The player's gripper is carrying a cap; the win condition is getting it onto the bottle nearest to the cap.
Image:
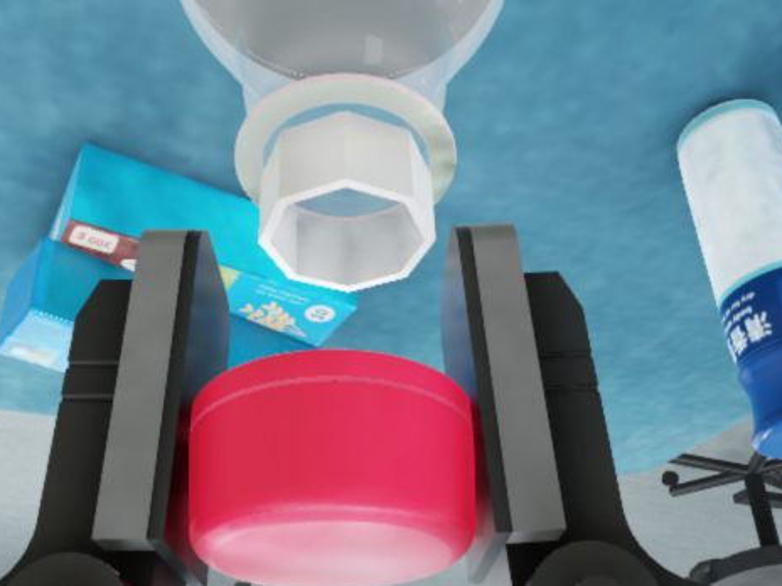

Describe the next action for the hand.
Move the cap 2.0 mm right and 11.8 mm to the far side. Then slide it straight on.
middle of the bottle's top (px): (347, 240)
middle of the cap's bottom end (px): (332, 418)
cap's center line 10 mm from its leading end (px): (333, 503)
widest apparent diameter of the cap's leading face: 279 px
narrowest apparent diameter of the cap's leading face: 124 px
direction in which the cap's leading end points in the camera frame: [-0.03, -0.89, 0.45]
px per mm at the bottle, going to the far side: 4.4
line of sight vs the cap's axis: 64°
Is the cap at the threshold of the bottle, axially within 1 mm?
no
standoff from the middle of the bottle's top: 34.0 mm
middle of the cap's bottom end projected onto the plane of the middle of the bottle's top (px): (331, 183)
